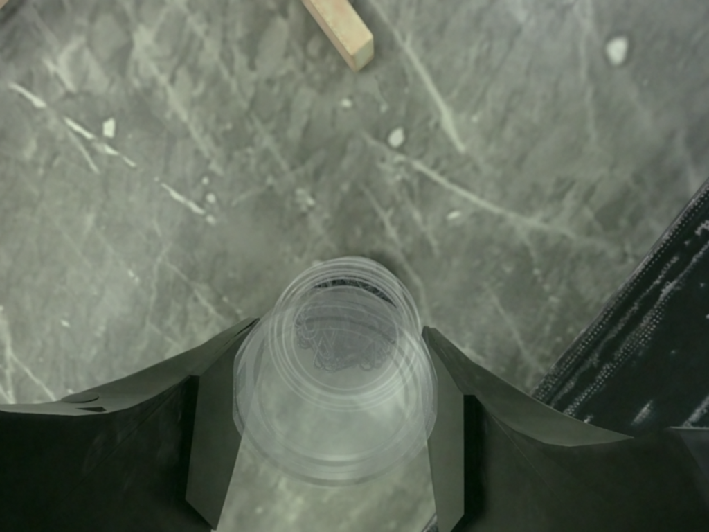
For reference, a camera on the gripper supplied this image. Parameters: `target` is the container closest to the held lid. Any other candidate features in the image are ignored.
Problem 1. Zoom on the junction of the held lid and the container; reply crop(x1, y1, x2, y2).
crop(200, 242, 490, 532)
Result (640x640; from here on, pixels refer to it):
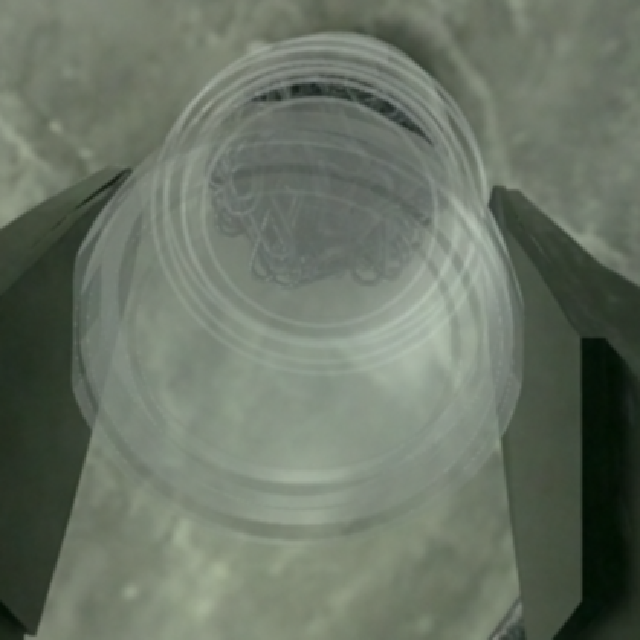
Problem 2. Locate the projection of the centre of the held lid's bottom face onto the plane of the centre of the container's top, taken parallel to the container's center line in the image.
(317, 227)
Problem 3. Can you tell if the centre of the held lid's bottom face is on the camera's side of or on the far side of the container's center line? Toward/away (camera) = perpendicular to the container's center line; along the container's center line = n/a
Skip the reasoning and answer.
Far side
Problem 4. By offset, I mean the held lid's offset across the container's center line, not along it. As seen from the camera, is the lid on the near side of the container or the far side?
far
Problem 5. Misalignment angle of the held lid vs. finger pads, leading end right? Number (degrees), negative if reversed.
0.2
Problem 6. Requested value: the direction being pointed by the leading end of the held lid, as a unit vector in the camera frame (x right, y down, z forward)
[0.04, -0.21, 0.98]
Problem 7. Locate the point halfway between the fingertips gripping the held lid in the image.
(311, 170)
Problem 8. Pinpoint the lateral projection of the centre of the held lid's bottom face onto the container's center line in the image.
(301, 289)
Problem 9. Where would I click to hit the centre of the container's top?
(318, 215)
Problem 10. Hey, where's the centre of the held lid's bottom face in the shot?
(300, 303)
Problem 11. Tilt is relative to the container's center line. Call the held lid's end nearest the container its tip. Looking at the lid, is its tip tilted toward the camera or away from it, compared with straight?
toward
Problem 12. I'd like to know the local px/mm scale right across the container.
5.8
